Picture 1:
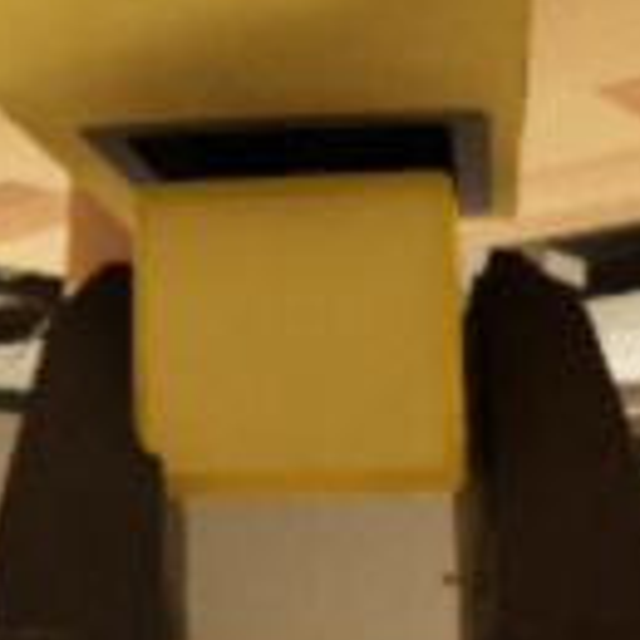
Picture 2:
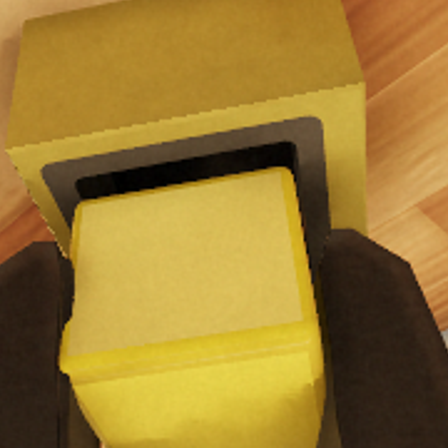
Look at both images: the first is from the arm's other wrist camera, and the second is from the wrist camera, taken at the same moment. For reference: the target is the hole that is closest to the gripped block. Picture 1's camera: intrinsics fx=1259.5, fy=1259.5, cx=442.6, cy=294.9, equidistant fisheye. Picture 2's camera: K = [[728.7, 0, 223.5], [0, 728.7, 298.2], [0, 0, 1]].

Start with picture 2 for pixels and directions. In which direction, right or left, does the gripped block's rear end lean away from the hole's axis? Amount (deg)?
1 deg left
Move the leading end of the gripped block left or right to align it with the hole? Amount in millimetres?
1 mm right
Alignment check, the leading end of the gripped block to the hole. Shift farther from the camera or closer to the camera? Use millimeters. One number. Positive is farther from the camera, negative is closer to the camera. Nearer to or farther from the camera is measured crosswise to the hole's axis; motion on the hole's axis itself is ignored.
0
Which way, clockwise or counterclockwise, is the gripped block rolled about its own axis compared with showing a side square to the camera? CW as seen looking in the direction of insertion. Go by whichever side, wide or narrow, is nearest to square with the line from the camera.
Counterclockwise
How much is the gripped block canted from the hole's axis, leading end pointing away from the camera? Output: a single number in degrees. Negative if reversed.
+3
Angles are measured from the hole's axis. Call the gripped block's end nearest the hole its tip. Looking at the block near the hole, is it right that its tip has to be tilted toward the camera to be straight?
Yes
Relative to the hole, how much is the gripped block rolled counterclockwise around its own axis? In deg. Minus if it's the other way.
0
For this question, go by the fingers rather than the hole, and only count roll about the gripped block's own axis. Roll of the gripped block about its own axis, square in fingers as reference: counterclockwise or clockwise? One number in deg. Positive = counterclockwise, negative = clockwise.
+9
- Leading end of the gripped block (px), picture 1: (310,203)
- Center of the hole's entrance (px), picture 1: (305,174)
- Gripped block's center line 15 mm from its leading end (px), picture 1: (312,349)
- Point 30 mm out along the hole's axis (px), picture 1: (305,468)
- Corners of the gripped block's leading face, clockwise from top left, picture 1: (131,179), (451,164), (460,223), (200,234)
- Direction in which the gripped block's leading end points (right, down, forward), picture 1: [-0.03, -0.99, 0.13]
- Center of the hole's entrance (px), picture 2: (203,230)
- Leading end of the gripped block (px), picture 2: (201,248)
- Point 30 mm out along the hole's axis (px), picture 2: (216,408)
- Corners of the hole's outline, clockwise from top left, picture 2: (71,179), (295,138), (312,272), (131,302)
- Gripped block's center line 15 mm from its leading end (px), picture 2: (205,328)
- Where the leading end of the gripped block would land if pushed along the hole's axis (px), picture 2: (200,232)
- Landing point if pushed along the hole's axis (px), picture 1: (310,174)
